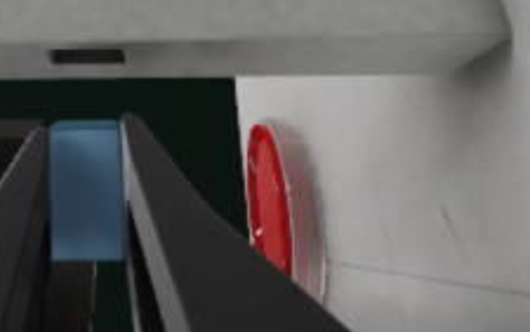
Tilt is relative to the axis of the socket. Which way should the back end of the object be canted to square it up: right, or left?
It should be canted left.

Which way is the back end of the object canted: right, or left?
It's canted right.

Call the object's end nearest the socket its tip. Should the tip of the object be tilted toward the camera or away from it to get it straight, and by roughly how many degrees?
Away from the camera, 16.7°
